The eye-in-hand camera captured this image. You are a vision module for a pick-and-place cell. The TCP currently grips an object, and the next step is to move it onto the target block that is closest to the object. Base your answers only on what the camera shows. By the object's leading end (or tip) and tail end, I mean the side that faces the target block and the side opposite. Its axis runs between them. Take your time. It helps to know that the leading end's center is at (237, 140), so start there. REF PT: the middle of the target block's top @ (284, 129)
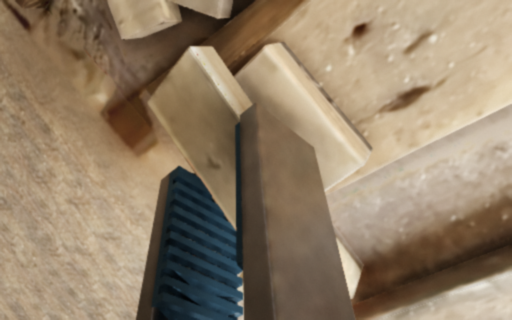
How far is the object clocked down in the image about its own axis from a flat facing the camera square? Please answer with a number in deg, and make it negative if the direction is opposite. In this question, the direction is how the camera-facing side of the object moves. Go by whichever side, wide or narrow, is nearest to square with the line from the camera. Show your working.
Across its leading end, its midline runs from (188, 69) to (287, 213)
Square to the camera, that would run from (203, 59) to (271, 220)
So it's rolled about 13° up in the image
Answer: -13

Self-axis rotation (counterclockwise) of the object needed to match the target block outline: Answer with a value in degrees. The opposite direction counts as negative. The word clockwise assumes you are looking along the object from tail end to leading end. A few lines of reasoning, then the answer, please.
Across its leading end, its midline runs from (188, 69) to (287, 213)
Matched to the target block, that would run from (186, 72) to (290, 210)
So it's rolled about 3° clockwise
Answer: 3

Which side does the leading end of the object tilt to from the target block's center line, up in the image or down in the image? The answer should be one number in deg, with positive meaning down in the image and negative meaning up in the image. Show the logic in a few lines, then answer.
Leading end at (237, 140)
10 mm back along its center line: (221, 147)
If it were straight, that would be at (222, 150)
The difference has a component of 2.6 px up in the image
At about 3.35 px/mm, that's 2.6 / 3.35 = 0.8 mm
Its tail end leans asin(0.8 / 10) = 5° that way, so its leading end points down in the image
Answer: 5

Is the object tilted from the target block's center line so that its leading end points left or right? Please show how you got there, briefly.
Leading end at (237, 140)
10 mm back along its center line: (221, 147)
If it were straight, that would be at (222, 150)
The difference has a component of 1.2 px left
At about 3.18 px/mm, that's 1.2 / 3.18 = 0.4 mm
Its tail end leans asin(0.4 / 10) = 2° that way, so its leading end points right
Answer: Right

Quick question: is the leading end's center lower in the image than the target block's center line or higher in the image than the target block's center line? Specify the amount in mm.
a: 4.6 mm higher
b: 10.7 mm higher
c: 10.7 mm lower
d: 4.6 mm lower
d

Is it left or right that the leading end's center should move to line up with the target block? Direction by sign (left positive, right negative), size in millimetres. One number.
-14.2

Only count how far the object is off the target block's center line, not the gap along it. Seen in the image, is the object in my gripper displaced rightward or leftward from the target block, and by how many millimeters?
Leftward, 14.2 mm
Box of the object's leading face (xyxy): [171, 52, 313, 223]
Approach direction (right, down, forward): [0.39, -0.32, 0.86]
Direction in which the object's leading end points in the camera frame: [0.43, -0.24, 0.87]
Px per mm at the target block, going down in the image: 3.3
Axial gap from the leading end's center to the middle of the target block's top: 2.5 mm
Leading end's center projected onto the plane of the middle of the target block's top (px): (241, 138)
